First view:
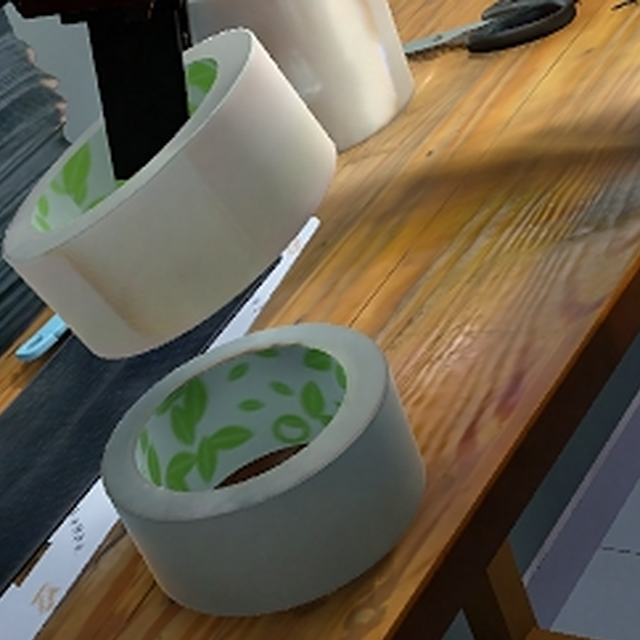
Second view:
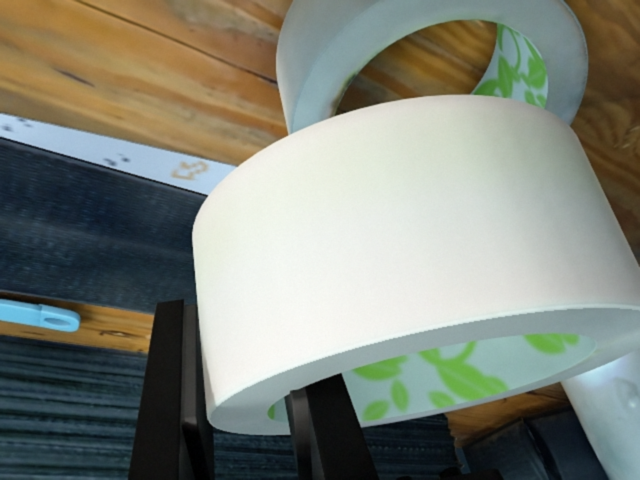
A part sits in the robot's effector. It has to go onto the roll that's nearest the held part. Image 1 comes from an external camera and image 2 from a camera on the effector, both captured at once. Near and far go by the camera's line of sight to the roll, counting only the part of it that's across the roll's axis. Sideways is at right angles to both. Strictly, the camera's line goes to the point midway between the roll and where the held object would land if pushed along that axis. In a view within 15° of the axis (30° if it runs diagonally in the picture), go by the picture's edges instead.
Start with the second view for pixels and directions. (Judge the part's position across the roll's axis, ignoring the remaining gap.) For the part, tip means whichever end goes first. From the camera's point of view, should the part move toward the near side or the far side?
Toward the far side.
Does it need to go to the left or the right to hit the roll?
right
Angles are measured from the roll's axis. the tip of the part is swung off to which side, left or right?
right
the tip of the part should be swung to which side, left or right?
left
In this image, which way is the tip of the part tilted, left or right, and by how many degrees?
Right, 6 degrees
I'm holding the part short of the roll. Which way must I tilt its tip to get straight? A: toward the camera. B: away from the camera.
B
